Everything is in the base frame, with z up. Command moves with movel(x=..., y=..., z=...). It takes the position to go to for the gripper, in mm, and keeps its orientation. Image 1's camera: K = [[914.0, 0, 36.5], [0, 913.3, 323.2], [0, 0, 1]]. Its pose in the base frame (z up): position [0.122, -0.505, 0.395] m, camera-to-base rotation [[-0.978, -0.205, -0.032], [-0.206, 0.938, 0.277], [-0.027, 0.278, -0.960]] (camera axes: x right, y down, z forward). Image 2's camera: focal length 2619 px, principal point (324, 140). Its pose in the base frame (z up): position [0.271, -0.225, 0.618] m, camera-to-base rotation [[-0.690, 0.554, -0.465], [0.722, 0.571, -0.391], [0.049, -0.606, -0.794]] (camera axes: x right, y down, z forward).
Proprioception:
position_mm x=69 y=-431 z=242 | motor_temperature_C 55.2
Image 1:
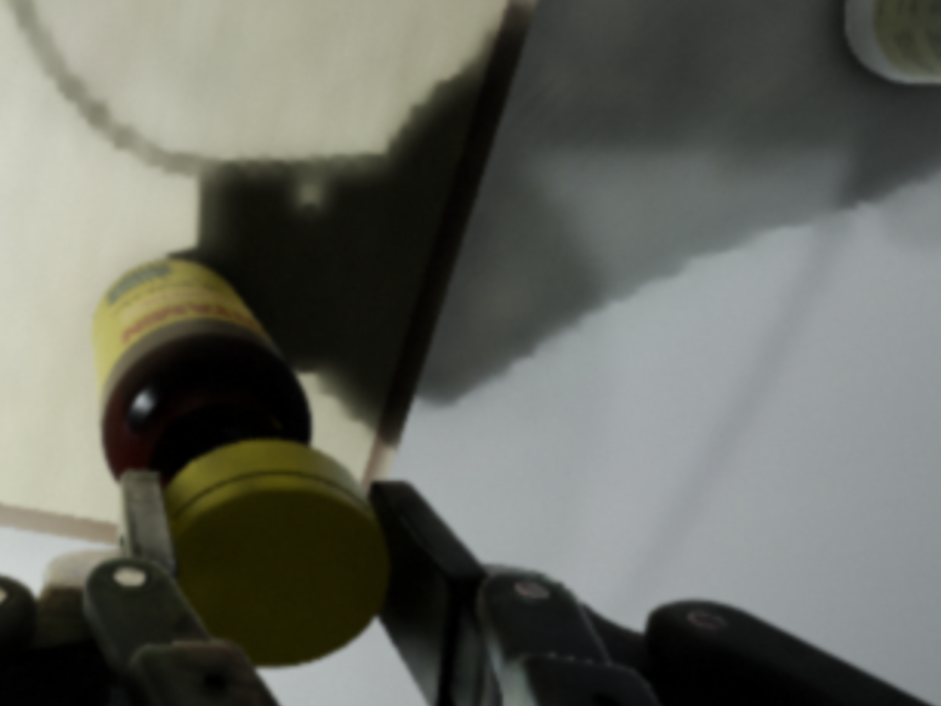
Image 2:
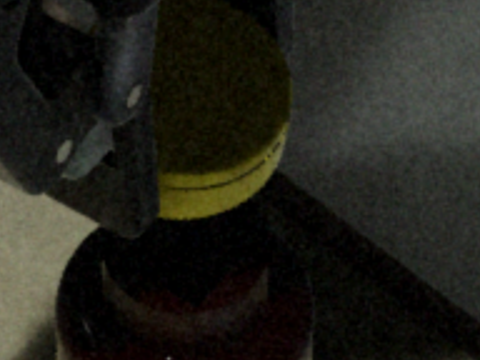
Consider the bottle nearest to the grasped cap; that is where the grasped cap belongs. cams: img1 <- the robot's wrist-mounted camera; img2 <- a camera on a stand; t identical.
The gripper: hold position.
movel(x=69, y=-431, z=242)

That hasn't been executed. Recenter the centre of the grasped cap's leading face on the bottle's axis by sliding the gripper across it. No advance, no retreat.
movel(x=70, y=-427, z=242)

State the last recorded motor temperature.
55.2 C
